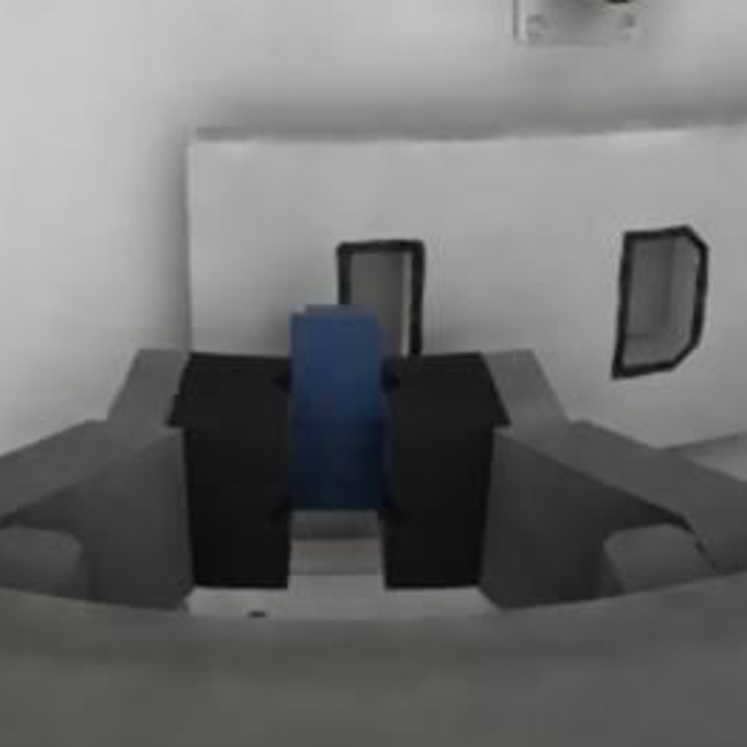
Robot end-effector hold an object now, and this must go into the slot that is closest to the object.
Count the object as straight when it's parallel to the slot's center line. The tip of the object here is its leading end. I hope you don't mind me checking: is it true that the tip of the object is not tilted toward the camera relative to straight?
Yes

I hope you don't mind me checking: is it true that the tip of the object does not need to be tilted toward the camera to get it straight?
No

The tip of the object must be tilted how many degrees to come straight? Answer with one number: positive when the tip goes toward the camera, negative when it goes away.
+9°

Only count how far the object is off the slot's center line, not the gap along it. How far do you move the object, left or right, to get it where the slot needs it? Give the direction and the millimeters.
6.6 mm right

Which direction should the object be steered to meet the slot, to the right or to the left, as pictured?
It should be steered to the right.

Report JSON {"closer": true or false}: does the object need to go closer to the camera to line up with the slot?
{"closer": true}

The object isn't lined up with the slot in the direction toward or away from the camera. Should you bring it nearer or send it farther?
Nearer
